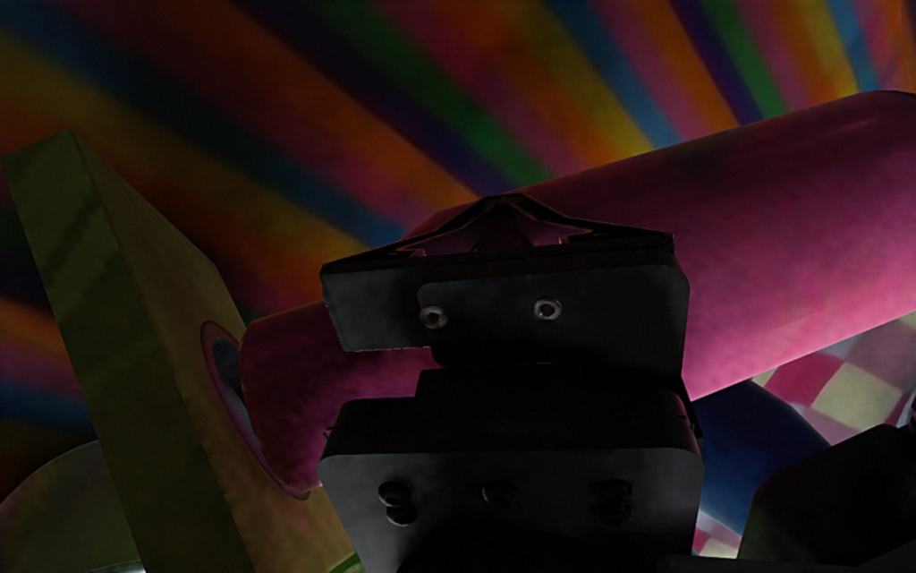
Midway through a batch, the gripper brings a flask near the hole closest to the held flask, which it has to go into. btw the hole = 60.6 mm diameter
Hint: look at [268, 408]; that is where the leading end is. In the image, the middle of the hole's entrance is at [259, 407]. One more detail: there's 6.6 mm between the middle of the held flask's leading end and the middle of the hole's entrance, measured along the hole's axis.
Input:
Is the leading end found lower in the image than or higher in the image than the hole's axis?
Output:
lower
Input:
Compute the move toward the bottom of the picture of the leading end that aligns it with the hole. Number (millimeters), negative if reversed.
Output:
-1.7
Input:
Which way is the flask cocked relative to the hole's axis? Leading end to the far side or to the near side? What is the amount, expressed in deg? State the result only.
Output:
far side, 1 deg
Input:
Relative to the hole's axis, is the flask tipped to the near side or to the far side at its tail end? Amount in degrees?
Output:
near side, 1 deg
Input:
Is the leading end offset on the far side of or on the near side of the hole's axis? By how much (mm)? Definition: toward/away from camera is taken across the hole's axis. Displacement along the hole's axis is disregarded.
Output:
near side, 18.5 mm
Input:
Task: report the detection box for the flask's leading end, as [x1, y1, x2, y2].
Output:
[236, 331, 295, 489]
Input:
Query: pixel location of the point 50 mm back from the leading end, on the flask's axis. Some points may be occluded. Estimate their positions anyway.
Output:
[408, 360]
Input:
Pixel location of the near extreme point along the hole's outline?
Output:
[238, 419]
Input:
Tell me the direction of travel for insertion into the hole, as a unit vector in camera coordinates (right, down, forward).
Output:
[-0.85, 0.49, -0.20]
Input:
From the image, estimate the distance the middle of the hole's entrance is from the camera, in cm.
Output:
20.9 cm
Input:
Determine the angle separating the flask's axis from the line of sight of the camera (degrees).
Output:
77 deg
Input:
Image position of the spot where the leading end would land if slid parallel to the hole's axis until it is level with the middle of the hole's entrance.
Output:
[250, 418]
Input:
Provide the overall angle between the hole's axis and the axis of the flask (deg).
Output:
12 deg
